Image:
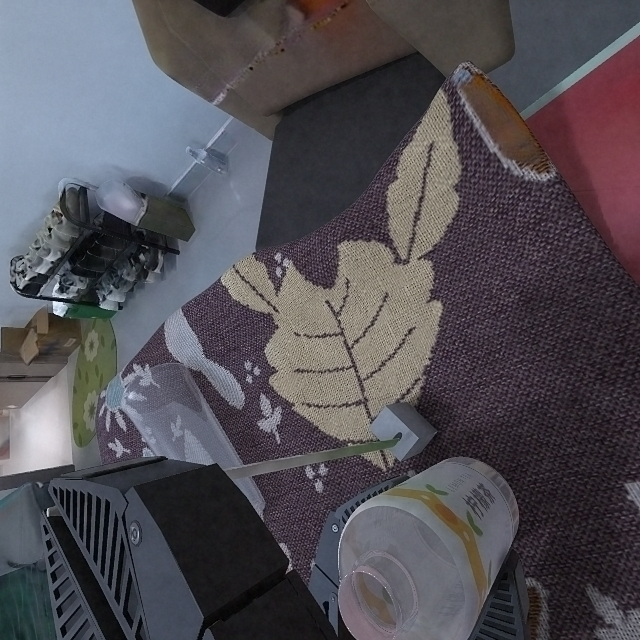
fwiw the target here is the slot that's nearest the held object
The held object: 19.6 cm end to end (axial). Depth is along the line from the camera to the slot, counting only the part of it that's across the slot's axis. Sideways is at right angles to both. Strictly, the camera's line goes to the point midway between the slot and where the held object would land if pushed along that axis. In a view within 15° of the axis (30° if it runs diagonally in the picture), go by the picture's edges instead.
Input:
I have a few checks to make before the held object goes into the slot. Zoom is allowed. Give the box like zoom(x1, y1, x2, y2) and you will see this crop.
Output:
zoom(340, 390, 440, 490)
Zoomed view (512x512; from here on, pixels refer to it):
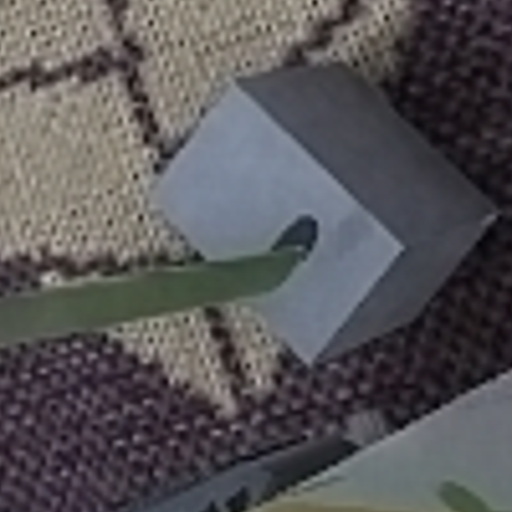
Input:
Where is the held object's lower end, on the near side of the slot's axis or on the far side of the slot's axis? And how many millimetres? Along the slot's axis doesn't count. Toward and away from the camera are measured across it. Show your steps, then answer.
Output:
Leading end at (286, 270), slot at (292, 248)
Gap along the axis ≈ 9.3 mm
Pushed straight in, it lands at (315, 260)
Its miss has a component of 17.6 px to the near side
Scale that way ≈ 6.51 px/mm
Offset = 17.6 / 6.51 = 2.7 mm
=> 2.7 mm to the near side
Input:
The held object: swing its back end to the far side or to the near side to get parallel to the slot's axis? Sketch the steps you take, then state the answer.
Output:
If it were straight, the held object would be seen about 27° from end-on
It's seen about 33° from end-on
Its back end leans 33 - 27 = 6° to the far side, so its leading end points to the near side
=> Near side
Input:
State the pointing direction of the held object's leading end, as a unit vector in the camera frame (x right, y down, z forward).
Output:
[0.69, 0.13, 0.72]
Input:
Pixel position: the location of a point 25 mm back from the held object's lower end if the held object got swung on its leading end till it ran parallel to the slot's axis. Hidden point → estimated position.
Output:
(199, 301)
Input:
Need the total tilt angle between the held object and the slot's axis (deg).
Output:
7
